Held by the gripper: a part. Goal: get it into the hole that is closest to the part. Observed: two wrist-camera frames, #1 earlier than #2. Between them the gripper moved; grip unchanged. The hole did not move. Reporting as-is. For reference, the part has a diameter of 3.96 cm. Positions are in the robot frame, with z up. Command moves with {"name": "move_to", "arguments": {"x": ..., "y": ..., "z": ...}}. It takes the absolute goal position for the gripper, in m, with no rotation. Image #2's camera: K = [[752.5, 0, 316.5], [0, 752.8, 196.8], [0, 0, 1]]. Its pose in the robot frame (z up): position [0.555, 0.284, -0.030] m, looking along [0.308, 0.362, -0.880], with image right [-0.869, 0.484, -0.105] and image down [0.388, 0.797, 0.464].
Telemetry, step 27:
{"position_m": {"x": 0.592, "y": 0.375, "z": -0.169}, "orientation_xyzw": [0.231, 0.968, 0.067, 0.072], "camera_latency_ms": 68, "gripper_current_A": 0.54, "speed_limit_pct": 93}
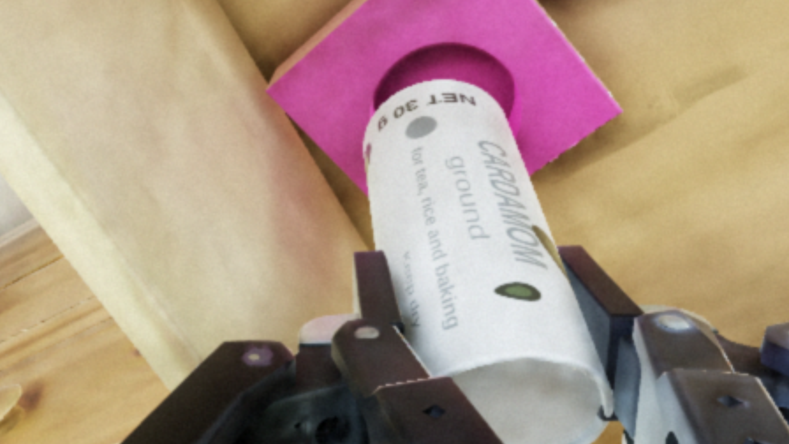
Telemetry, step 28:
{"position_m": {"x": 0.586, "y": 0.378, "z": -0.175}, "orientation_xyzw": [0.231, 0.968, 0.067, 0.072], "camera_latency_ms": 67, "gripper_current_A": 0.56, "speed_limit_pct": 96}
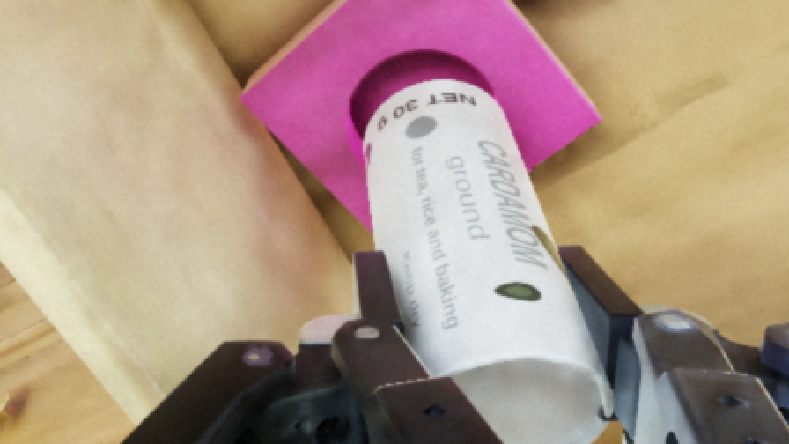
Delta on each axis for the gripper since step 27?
{"x": -0.006, "y": 0.003, "z": -0.006}

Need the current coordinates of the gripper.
{"x": 0.586, "y": 0.378, "z": -0.175}

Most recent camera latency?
67 ms
